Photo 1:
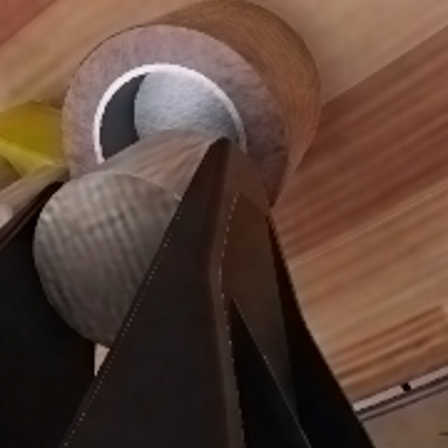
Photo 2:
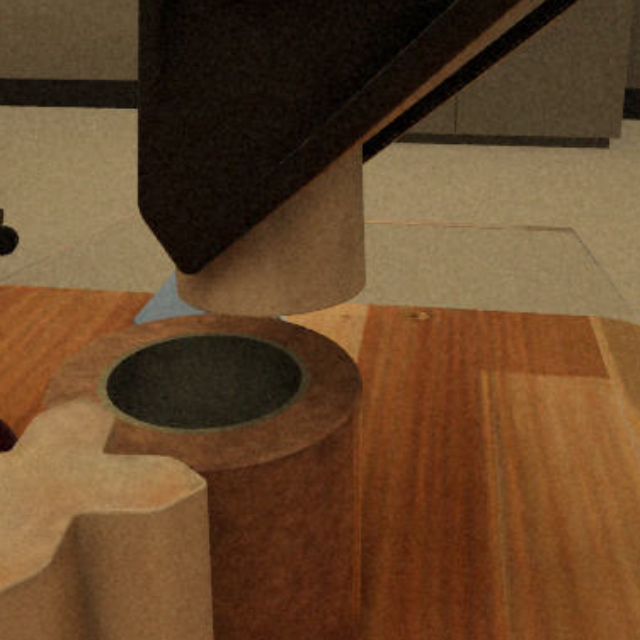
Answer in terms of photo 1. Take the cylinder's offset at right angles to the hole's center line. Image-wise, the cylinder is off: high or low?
Low
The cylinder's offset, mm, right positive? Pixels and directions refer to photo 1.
9.0 mm
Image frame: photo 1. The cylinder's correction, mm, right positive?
-9.0 mm
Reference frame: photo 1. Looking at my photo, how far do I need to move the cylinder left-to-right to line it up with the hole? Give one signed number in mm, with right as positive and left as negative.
-9.0 mm
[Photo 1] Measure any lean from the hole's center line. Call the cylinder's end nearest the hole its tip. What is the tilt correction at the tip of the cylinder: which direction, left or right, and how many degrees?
Right, 1.9°
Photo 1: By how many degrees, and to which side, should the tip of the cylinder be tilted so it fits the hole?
1.9° to the right
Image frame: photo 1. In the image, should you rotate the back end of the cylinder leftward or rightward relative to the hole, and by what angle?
Leftward, 1.9°
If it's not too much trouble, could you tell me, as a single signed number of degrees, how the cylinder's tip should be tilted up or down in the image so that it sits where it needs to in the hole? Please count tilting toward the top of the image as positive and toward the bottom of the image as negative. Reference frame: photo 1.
+4.8°
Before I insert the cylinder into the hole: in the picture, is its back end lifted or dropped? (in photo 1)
Lifted
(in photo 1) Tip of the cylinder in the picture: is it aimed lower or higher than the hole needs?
lower
